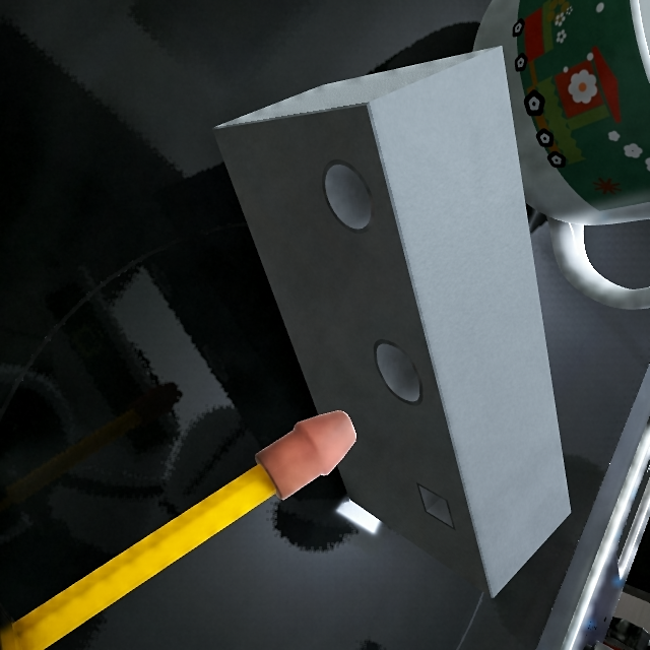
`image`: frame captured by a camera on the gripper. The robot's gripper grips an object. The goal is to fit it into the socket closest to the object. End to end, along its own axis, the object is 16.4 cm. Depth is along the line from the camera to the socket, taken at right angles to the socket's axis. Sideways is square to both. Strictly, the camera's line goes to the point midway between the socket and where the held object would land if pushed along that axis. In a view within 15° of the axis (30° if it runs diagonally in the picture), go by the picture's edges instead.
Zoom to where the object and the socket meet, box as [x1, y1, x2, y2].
[170, 260, 520, 610]
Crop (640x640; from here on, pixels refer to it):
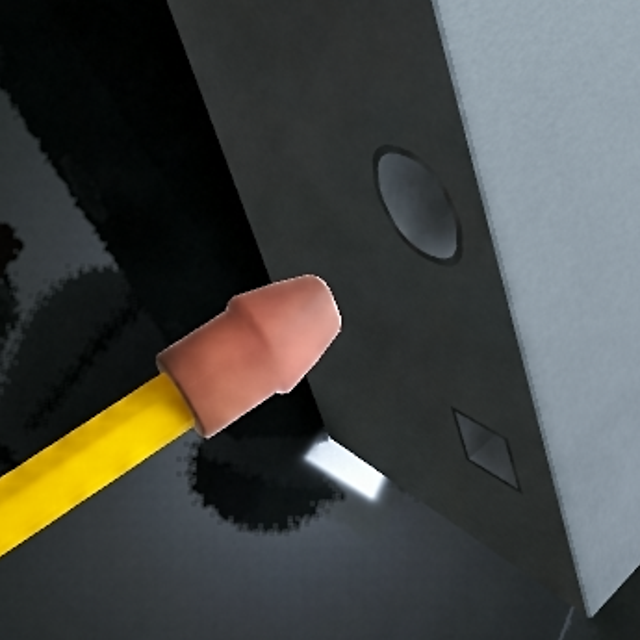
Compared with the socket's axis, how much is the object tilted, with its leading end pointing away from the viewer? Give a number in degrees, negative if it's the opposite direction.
-8
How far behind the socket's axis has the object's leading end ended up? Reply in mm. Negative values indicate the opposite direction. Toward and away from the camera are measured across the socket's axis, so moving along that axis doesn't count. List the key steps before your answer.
Leading end at (328, 299), socket at (416, 206)
Gap along the axis ≈ 20.0 mm
Pushed straight in, it lands at (437, 217)
Its miss has a component of 10.0 px toward the viewer
Scale that way ≈ 3.66 px/mm
Offset = 10.0 / 3.66 = 2.7 mm
Answer: -2.7
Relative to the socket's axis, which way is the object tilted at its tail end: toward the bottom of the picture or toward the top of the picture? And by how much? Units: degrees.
Up, 3 deg
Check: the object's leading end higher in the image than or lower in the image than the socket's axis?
Lower
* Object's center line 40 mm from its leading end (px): (49, 484)
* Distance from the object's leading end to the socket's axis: 4.0 mm
